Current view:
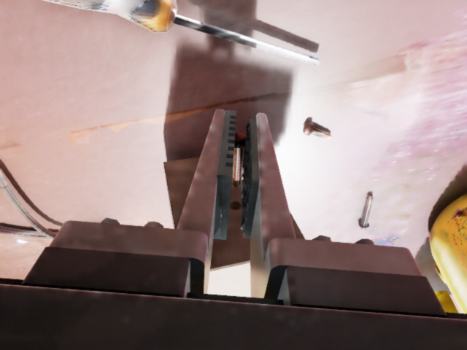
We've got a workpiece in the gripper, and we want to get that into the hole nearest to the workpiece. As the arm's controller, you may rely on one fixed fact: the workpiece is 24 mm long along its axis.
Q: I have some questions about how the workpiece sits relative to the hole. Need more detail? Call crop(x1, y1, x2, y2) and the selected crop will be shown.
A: crop(170, 100, 300, 230)
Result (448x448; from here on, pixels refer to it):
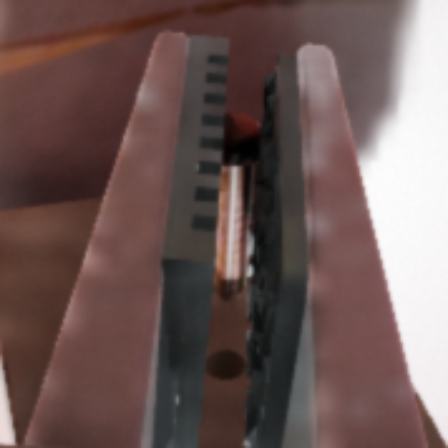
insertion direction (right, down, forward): [-0.03, 0.77, 0.64]
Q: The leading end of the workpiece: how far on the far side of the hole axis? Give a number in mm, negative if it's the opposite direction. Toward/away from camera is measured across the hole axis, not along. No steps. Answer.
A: -1.9
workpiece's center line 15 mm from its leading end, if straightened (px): (233, 193)
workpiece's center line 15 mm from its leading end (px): (232, 195)
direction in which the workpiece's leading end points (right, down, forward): [-0.02, 0.76, 0.65]
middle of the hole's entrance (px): (225, 364)
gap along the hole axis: 13.3 mm
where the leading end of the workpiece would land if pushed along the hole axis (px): (224, 375)
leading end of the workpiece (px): (228, 296)
